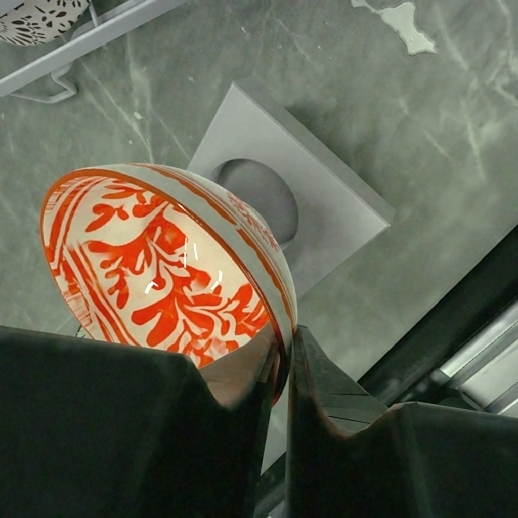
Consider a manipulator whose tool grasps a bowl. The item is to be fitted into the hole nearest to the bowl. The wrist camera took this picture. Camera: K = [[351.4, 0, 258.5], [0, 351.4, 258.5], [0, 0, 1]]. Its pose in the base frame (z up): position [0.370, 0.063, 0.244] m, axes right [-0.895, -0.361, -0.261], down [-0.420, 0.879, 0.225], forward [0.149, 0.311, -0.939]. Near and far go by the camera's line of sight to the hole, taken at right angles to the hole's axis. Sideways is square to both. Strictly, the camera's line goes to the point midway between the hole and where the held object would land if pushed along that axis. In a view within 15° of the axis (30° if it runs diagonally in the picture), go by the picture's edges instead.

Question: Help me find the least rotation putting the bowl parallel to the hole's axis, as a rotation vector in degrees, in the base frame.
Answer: [2, -2, 1]

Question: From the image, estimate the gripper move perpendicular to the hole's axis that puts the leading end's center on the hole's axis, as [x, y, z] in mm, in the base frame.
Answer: [-0.4, -12.7, 4.9]

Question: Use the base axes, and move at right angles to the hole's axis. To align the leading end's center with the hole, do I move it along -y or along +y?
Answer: -y

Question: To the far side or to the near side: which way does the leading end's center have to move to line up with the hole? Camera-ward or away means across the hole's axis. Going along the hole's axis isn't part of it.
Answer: near side

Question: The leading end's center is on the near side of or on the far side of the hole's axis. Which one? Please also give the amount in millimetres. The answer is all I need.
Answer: 12.4 mm to the far side

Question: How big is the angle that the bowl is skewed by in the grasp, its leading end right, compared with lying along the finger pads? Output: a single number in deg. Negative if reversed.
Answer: 19

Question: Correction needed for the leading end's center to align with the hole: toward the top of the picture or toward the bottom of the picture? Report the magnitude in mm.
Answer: 5.6 mm up

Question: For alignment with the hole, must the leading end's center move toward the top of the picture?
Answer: yes

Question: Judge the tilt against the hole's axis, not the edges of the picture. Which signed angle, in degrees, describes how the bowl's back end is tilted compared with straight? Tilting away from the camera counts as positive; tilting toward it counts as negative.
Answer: +3°

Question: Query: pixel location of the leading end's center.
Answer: [234, 239]

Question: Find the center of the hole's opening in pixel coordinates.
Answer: [248, 211]

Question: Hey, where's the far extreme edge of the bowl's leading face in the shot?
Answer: [212, 259]

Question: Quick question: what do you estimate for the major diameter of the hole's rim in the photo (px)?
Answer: 107

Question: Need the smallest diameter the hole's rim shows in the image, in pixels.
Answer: 85

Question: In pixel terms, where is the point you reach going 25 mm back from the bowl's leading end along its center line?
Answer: [207, 264]

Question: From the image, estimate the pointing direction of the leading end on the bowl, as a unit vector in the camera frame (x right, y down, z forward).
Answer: [0.47, -0.51, 0.73]

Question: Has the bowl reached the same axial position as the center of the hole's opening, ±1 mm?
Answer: no

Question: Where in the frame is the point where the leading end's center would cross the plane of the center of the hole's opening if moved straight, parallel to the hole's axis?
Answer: [242, 231]
